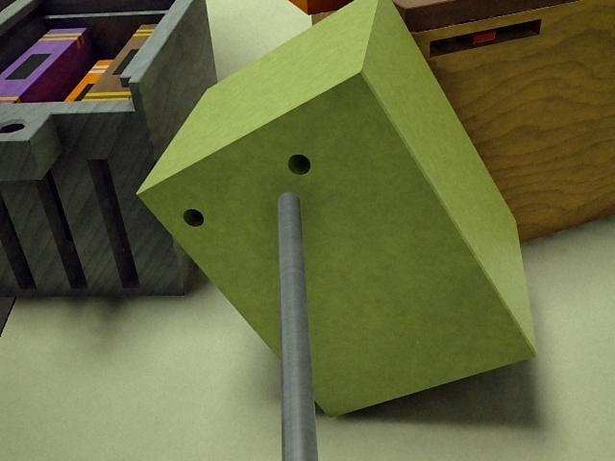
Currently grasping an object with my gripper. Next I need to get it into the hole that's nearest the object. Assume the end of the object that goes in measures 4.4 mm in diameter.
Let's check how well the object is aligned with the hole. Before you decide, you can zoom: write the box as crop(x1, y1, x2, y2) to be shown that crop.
crop(180, 120, 360, 300)
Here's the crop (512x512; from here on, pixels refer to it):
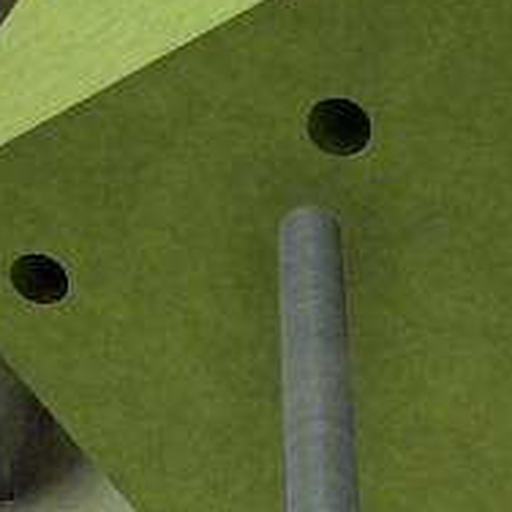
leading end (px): (308, 221)
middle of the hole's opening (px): (338, 127)
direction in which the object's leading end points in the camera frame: [-0.05, -0.53, 0.85]
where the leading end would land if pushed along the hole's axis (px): (338, 131)
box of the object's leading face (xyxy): [279, 195, 338, 246]
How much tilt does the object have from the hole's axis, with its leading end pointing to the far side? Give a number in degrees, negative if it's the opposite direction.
7
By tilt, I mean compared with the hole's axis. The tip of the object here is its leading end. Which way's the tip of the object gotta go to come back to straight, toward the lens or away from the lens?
Toward
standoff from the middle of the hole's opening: 12.6 mm
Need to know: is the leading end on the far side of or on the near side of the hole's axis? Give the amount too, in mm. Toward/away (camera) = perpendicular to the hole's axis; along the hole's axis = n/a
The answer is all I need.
far side, 0.4 mm
